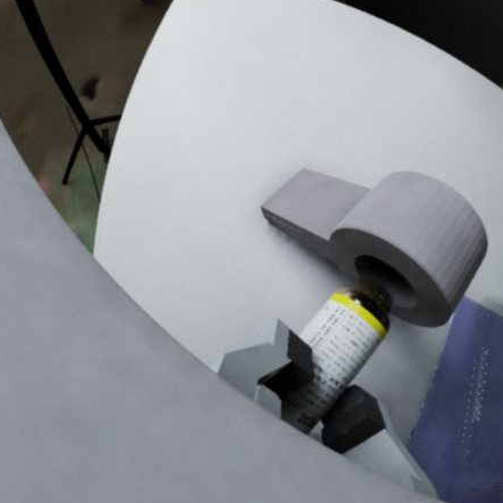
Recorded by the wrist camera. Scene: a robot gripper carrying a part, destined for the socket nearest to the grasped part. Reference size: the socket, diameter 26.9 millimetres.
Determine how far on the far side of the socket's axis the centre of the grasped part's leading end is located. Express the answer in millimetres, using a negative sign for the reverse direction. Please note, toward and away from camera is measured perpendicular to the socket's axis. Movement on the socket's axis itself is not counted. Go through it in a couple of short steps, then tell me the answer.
Leading end at (376, 292), socket at (385, 282)
Gap along the axis ≈ 3.0 mm
Pushed straight in, it lands at (381, 286)
Its miss has a component of 5.4 px to the far side
Scale that way ≈ 1.06 px/mm
Offset = 5.4 / 1.06 = 5.1 mm
Answer: 5.1
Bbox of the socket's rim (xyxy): [354, 254, 417, 307]
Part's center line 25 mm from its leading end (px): (334, 347)
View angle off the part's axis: 70°
